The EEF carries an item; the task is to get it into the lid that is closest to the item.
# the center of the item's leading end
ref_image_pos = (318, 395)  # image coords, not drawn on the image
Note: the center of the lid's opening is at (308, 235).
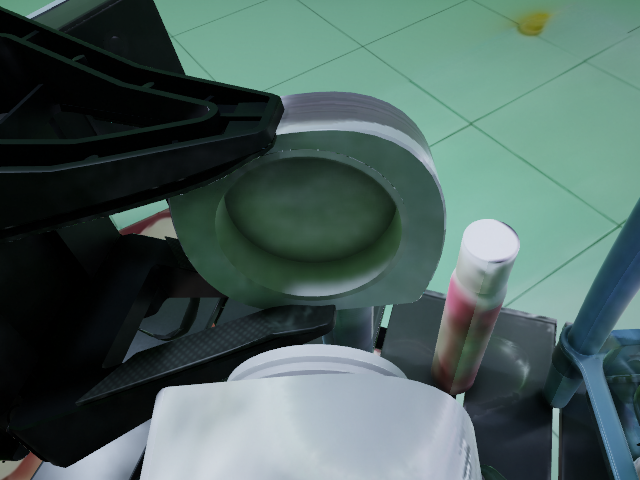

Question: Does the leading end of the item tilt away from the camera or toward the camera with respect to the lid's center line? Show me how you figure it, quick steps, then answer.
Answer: If it were straight, the item would be seen about 59° from end-on
It's seen about 62° from end-on
Its rear end leans 62 - 59 = 3° away from the camera, so its leading end points toward the camera
Answer: Toward
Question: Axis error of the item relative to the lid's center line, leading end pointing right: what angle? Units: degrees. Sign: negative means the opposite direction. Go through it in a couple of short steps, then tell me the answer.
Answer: Leading end at (318, 395)
10 mm back along its center line: (317, 446)
If it were straight, that would be at (316, 444)
The difference has a component of 1.2 px right
At about 5.55 px/mm, that's 1.2 / 5.55 = 0.2 mm
Its rear end leans asin(0.2 / 10) = 1° that way, so its leading end points left
Answer: -1
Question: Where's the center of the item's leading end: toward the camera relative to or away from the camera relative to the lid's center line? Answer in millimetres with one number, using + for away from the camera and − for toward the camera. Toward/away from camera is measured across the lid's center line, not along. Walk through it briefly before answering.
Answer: Leading end at (318, 395), lid at (308, 235)
Gap along the axis ≈ 25.0 mm
Pushed straight in, it lands at (321, 297)
Its miss has a component of 61.1 px away from the camera
Scale that way ≈ 3.23 px/mm
Offset = 61.1 / 3.23 = 18.9 mm
Answer: 18.9
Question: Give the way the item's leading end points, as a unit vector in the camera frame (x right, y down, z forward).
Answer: [0.01, -0.72, 0.70]
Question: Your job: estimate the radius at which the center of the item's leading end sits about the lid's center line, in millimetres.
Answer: 19.2 mm
